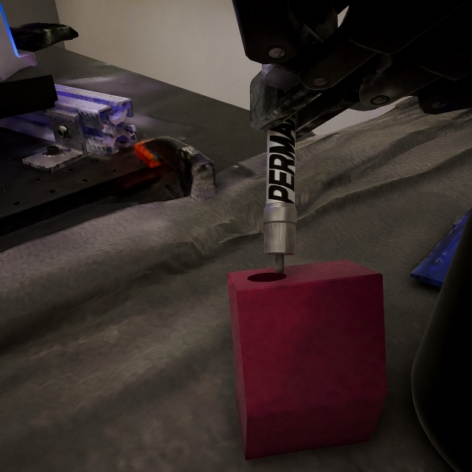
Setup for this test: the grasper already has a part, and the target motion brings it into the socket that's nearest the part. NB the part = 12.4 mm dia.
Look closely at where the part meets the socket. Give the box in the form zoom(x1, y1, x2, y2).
zoom(180, 140, 350, 310)
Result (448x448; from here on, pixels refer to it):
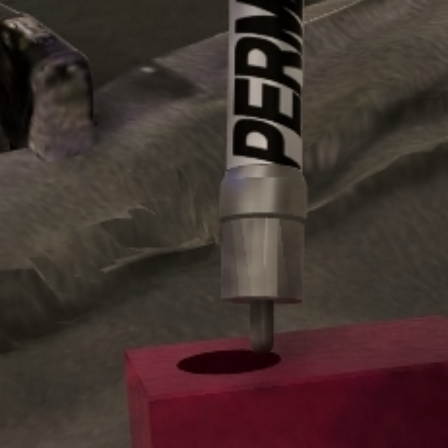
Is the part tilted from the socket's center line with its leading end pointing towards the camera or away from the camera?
Towards
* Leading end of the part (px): (261, 354)
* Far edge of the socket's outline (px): (228, 350)
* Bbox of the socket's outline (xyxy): [177, 349, 281, 374]
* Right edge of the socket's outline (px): (281, 358)
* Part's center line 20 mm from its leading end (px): (263, 213)
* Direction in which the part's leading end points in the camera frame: [-0.03, 0.99, -0.14]
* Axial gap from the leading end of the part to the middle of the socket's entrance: 0 mm
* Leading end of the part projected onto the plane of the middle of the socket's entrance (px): (261, 355)
